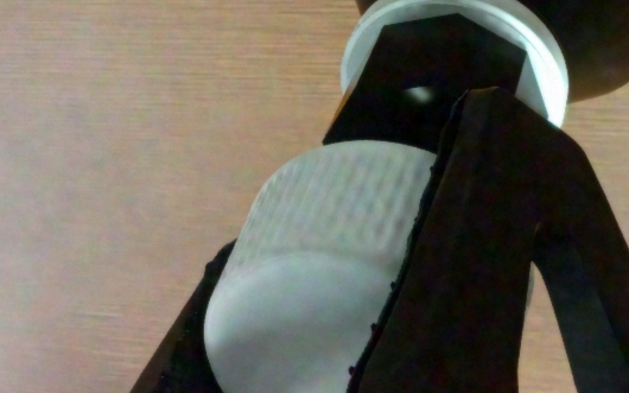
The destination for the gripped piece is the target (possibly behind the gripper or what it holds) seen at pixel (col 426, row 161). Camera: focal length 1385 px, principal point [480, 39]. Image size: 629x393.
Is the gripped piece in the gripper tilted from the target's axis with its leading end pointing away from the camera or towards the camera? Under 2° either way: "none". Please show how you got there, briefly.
If it were straight, the gripped piece would be seen about 44° from end-on
It's seen about 43° from end-on
Its tail end leans 44 - 43 = 1° towards the camera, so its leading end points away from the camera
Answer: none
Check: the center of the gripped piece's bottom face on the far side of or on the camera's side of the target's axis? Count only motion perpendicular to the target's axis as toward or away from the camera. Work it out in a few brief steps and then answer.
Leading end at [389, 259], target at [426, 161]
Gap along the axis ≈ 20.2 mm
Pushed straight on, it lands at [431, 143]
Its miss has a component of 18.5 px towards the camera
Scale that way ≈ 6.62 px/mm
Offset = 18.5 / 6.62 = 2.8 mm
Answer: Camera's side
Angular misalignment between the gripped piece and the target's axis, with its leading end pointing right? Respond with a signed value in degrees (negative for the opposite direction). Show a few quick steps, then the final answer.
Leading end at [389, 259]
10 mm back along its center line: [366, 325]
If it were straight, that would be at [365, 326]
The difference has a component of 0.4 px right
At about 10.16 px/mm, that's 0.4 / 10.16 = 0.0 mm
Its tail end leans asin(0.0 / 10) = 0° that way
Answer: 0
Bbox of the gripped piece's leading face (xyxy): [249, 140, 534, 366]
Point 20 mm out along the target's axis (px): [385, 276]
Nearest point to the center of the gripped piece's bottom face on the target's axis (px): [385, 277]
